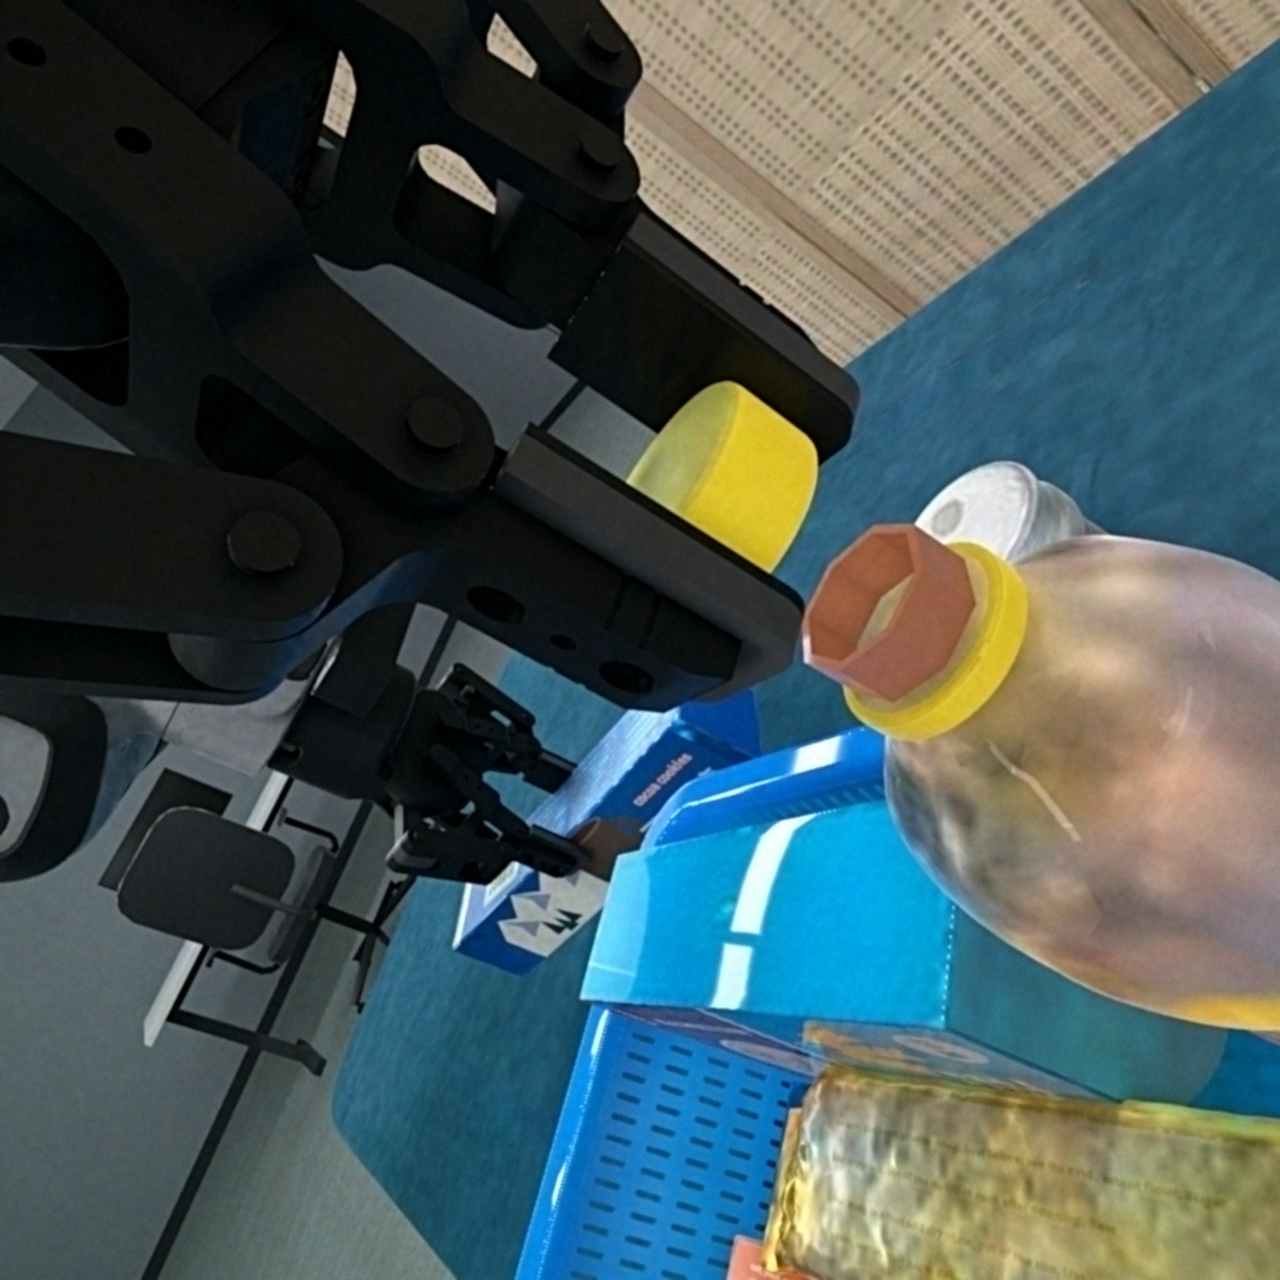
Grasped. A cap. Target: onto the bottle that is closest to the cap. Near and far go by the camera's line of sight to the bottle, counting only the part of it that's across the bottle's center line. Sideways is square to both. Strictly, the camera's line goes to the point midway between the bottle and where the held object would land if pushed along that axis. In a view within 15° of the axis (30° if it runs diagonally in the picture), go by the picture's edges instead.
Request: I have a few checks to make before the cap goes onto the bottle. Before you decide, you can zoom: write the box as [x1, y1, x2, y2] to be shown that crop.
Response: [620, 410, 1010, 800]
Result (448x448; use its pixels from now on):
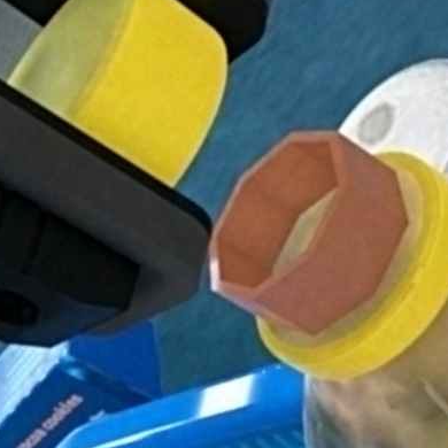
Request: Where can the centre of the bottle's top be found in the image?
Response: (272, 212)
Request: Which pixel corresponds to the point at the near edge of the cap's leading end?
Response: (187, 175)
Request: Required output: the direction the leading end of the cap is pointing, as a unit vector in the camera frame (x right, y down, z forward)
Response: [0.81, 0.48, 0.34]
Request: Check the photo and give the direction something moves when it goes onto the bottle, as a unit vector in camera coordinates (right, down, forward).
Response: [0.82, 0.45, 0.34]
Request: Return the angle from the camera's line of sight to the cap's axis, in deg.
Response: 68
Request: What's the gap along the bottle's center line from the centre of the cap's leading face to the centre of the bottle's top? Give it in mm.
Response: 20.1 mm
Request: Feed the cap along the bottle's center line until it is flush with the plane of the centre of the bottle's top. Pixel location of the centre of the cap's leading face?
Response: (273, 228)
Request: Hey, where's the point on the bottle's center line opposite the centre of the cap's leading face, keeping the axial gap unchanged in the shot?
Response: (142, 129)
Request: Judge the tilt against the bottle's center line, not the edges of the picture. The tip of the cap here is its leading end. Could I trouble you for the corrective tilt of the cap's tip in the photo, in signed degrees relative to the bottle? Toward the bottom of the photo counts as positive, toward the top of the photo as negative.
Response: -2°
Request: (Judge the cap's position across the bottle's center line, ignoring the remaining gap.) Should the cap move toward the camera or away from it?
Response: away
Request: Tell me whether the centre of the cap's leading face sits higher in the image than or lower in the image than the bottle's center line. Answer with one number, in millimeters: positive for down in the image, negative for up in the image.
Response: 1.5
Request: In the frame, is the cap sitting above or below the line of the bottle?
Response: Below
